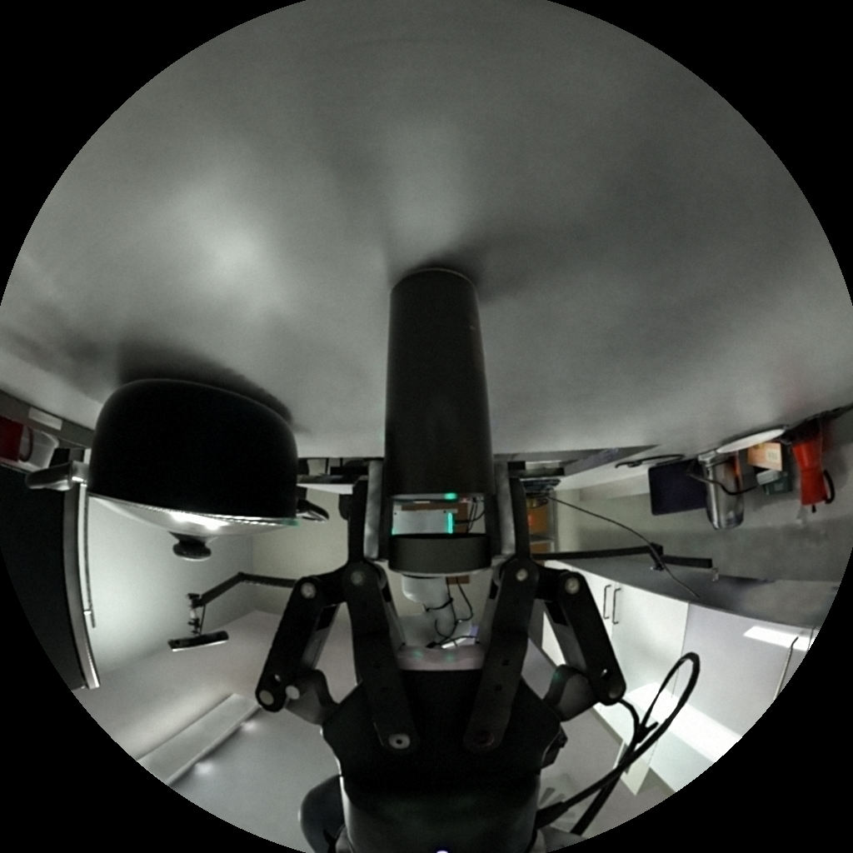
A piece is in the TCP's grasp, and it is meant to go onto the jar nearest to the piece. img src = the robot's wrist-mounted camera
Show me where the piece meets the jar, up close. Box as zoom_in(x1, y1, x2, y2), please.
zoom_in(300, 440, 530, 670)
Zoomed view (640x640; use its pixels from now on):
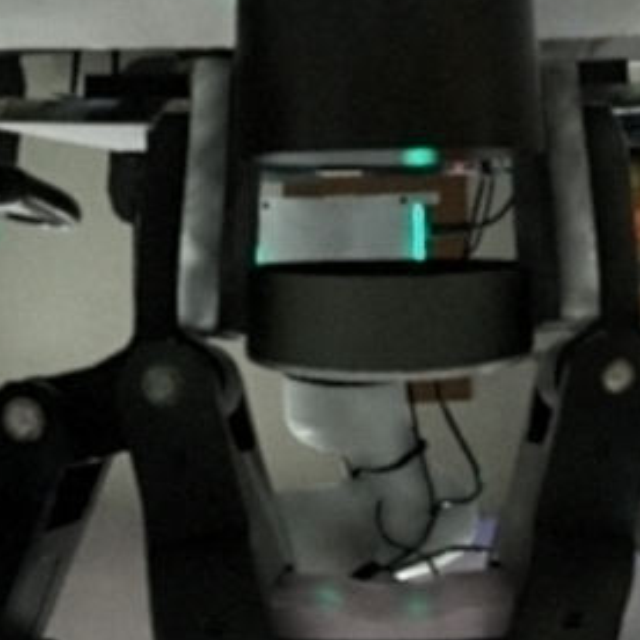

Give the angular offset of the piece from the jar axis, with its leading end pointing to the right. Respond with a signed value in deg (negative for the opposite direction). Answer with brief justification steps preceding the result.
Leading end at (388, 266)
10 mm back along its center line: (389, 335)
If it were straight, that would be at (390, 335)
The difference has a component of 0.8 px to the left
At about 7.15 px/mm, that's 0.8 / 7.15 = 0.1 mm
Its rear end leans asin(0.1 / 10) = 1° that way, so its leading end points to the right
Answer: +1

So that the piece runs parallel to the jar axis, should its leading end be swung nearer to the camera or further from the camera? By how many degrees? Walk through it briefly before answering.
If it were straight, the piece would be seen about 95° from end-on
It's seen about 94° from end-on
Its rear end leans 95 - 94 = 1° nearer to the camera, so its leading end points further from the camera
Answer: 1° nearer

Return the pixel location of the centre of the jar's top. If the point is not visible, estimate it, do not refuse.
(389, 159)

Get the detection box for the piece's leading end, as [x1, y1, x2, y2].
[244, 258, 533, 276]

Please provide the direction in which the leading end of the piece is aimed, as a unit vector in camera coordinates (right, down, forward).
[-0.01, -0.96, 0.29]

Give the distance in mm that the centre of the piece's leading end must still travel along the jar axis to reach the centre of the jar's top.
14.8 mm

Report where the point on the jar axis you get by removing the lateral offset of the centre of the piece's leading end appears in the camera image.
(391, 272)

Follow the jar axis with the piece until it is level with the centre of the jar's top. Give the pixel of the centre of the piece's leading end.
(386, 162)

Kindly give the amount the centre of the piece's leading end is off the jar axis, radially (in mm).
9.6
